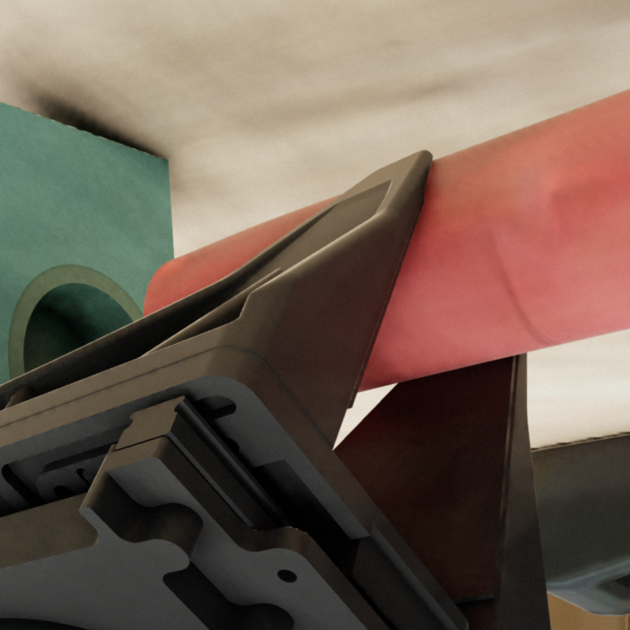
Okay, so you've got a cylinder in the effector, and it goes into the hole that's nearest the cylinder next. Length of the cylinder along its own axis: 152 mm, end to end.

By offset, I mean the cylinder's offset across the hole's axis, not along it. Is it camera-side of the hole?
No.

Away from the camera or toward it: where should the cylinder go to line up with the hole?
Toward it

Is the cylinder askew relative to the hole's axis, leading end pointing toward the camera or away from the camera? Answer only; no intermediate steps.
toward

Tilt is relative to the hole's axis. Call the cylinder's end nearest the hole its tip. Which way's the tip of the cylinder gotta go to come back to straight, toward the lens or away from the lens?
Away

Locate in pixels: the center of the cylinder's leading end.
x=197, y=342

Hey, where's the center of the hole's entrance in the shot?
x=91, y=371

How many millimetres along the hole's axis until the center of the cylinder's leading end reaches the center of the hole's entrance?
34 mm

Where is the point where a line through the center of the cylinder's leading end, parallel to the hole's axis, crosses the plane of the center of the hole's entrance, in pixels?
x=95, y=368

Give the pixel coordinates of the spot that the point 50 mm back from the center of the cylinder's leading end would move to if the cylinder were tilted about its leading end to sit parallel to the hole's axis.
x=387, y=295
